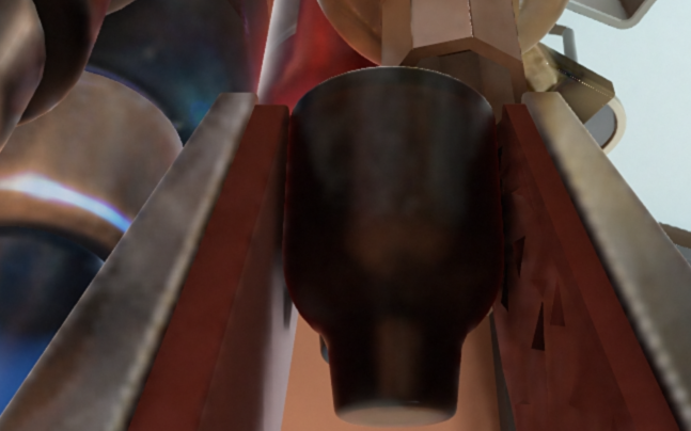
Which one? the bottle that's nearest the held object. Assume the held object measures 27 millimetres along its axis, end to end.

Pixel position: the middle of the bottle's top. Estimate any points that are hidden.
x=456, y=98
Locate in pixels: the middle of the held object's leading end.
x=392, y=126
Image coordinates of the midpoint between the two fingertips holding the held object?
x=391, y=201
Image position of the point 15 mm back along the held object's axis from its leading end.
x=393, y=274
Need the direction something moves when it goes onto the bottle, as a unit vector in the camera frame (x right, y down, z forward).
[-0.01, -0.75, 0.66]
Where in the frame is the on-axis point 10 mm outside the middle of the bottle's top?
x=462, y=170
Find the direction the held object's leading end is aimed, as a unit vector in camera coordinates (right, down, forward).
[-0.01, -0.89, 0.45]
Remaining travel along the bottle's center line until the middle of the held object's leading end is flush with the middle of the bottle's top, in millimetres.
4.7 mm
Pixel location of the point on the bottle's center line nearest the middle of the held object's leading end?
x=458, y=130
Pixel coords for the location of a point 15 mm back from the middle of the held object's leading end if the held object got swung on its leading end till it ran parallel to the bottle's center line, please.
x=392, y=252
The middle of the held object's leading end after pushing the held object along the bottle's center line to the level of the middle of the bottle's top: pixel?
x=392, y=94
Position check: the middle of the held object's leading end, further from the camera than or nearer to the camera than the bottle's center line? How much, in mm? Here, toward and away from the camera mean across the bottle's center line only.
0.9 mm nearer
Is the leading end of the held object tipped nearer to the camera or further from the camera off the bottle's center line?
nearer
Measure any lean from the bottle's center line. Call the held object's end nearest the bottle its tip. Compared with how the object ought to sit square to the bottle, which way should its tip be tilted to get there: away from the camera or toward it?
Away from the camera
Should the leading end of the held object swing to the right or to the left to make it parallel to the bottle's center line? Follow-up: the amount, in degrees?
1° left
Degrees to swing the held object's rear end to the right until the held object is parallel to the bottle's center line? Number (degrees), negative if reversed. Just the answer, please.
+1
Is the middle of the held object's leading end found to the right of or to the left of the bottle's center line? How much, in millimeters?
6.3 mm left
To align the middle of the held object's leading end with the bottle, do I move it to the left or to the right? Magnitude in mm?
6.3 mm right
